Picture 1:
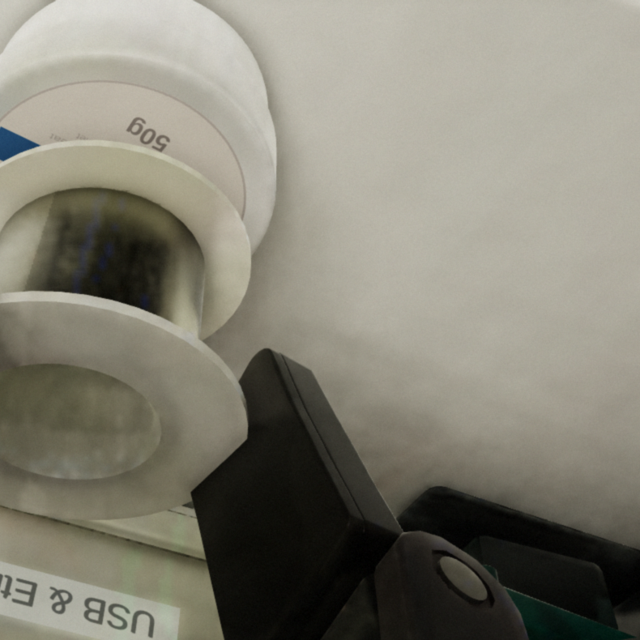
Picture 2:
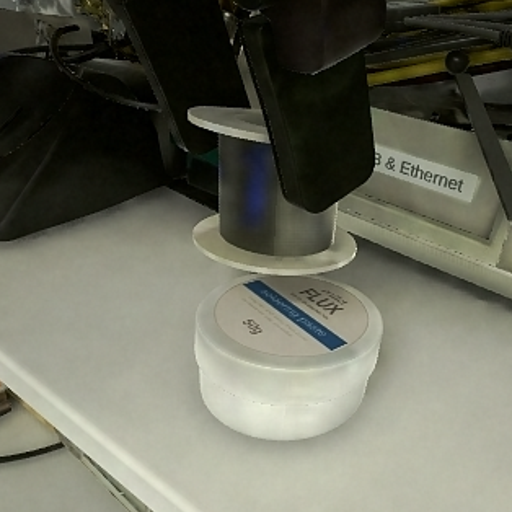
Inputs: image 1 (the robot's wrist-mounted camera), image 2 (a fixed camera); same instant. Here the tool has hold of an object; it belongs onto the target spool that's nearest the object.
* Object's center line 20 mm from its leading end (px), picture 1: [79, 357]
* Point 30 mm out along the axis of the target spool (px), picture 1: [78, 314]
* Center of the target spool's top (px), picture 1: [107, 201]
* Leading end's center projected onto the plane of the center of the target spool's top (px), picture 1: [126, 157]
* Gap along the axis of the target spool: 27.8 mm
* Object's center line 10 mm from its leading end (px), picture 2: [280, 206]
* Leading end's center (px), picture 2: [278, 240]
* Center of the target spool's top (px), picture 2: [294, 310]
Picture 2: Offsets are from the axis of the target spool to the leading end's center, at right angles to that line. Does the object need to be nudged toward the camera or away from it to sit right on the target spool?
Away from it
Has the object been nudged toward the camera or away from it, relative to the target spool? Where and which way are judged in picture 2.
Toward it
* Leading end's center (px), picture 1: [101, 260]
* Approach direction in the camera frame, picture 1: [0.11, -0.69, 0.72]
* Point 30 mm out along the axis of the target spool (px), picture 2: [304, 226]
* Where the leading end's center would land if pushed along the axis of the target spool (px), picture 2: [271, 321]
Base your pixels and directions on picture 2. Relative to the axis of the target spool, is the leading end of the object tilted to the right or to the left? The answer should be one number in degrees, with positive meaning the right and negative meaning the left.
+0.4
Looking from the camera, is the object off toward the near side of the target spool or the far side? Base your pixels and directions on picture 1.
Near side
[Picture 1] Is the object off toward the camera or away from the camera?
toward the camera
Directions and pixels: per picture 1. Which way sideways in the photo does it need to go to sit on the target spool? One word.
left
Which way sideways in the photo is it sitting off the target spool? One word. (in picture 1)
right
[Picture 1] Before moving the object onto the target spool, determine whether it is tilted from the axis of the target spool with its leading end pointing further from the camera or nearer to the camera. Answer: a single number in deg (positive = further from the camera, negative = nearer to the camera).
-0.7
